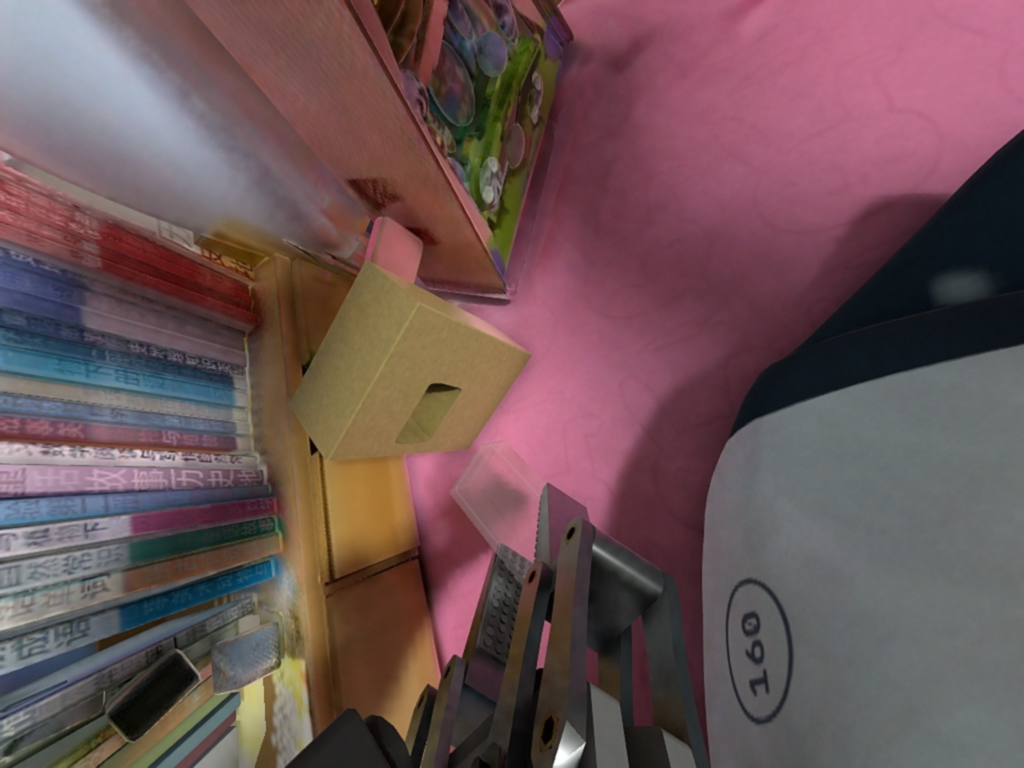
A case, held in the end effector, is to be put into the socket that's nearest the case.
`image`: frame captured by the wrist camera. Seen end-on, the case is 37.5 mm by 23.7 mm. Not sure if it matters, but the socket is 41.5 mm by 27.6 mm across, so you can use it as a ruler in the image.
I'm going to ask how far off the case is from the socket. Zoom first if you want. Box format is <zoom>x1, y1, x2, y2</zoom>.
<zoom>370, 360, 580, 570</zoom>
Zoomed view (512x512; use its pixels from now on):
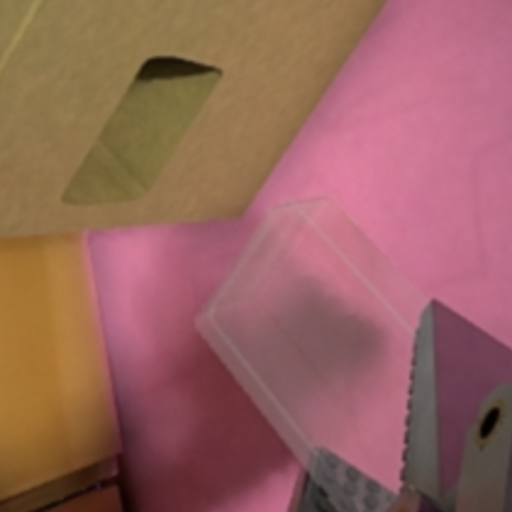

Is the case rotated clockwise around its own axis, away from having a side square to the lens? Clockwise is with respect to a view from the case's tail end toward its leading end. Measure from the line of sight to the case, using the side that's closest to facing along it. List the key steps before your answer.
Across its leading end, its midline runs from (220, 309) to (299, 193)
Square to the camera, that would run from (196, 309) to (318, 199)
So it's rolled about 34° anticlockwise
So: no

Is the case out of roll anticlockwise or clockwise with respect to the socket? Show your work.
Across its leading end, its midline runs from (220, 309) to (299, 193)
Matched to the socket, that would run from (214, 310) to (304, 192)
So it's rolled about 6° anticlockwise
So: anticlockwise

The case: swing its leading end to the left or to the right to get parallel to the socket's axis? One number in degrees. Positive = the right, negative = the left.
-3

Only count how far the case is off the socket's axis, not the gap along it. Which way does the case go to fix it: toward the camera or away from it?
Toward the camera, 16.9 mm.

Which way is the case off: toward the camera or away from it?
Away from the camera, 16.9 mm.

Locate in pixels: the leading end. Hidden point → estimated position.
(258, 253)

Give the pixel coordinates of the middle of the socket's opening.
(145, 133)

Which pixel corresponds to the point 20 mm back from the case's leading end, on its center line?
(315, 318)

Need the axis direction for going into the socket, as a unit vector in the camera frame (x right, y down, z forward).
[-0.69, -0.56, 0.45]

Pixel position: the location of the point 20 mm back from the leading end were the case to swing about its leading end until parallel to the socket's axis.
(317, 314)

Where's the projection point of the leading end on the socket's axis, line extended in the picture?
(238, 230)

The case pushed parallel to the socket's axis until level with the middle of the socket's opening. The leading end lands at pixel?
(170, 161)

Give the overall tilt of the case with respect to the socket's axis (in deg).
3 deg
